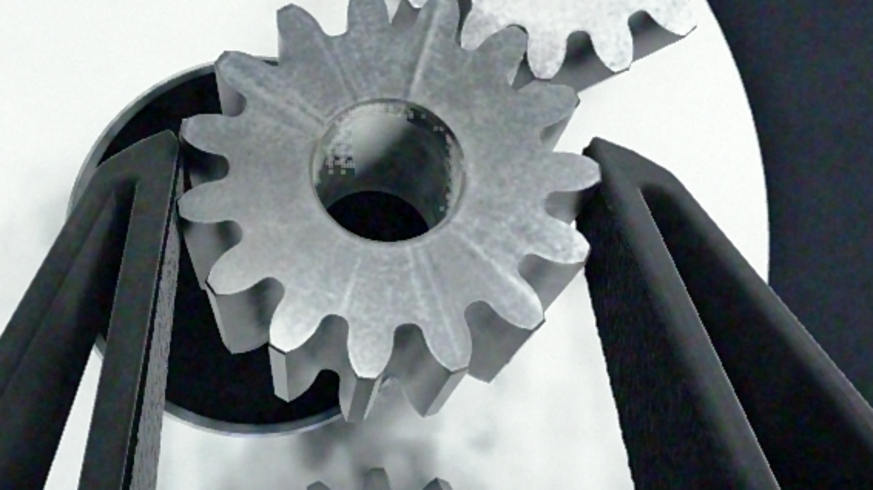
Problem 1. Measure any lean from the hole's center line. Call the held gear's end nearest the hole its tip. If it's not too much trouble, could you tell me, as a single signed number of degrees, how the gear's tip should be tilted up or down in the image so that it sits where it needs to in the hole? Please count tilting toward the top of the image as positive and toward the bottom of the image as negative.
+19°
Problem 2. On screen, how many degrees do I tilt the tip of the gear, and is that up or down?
19°, up
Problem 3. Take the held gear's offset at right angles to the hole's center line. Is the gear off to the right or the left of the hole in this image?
The right
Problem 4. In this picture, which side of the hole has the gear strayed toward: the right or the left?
It has strayed toward the right.
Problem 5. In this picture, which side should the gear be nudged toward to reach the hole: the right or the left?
It should be nudged toward the left.
